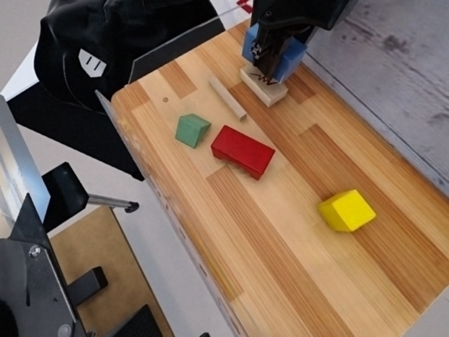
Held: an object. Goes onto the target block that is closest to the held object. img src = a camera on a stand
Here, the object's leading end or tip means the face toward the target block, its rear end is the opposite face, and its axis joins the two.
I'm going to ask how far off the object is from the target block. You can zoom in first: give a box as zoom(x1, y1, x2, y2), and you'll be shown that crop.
zoom(210, 30, 310, 130)
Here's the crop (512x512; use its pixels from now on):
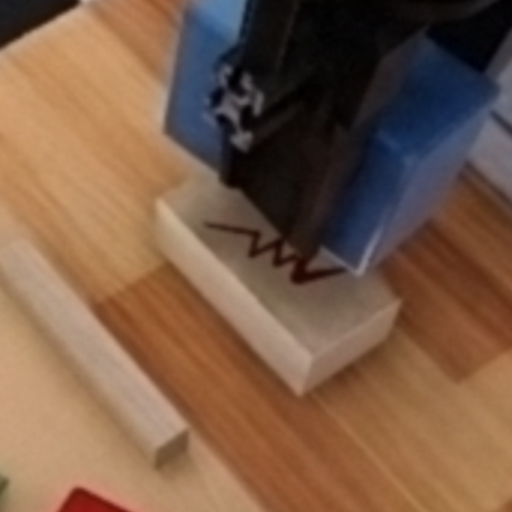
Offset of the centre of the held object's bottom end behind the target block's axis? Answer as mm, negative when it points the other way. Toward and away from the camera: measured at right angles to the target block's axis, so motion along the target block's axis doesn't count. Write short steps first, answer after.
Leading end at (298, 171), target block at (277, 245)
Gap along the axis ≈ 18.6 mm
Pushed straight on, it lands at (283, 235)
Its miss has a component of 11.2 px away from the viewer
Scale that way ≈ 3.35 px/mm
Offset = 11.2 / 3.35 = 3.3 mm
Answer: 3.3
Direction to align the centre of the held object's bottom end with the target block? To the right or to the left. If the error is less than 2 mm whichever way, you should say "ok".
ok
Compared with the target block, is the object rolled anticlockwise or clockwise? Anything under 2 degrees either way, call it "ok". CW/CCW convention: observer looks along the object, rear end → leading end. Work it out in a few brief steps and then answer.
Across its leading end, its midline runs from (201, 102) to (402, 245)
Matched to the target block, that would run from (215, 94) to (388, 255)
So it's rolled about 9° anticlockwise
Answer: anticlockwise
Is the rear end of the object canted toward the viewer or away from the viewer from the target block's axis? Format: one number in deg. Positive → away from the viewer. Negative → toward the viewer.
5
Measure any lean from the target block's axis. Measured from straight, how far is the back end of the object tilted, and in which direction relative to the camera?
5°, away from the camera
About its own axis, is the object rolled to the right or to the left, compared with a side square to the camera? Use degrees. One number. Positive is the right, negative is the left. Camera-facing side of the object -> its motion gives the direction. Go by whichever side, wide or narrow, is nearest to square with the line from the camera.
-29
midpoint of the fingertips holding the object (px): (335, 176)
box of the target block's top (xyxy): [155, 141, 405, 359]
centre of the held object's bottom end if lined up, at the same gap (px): (291, 182)
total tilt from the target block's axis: 5 degrees
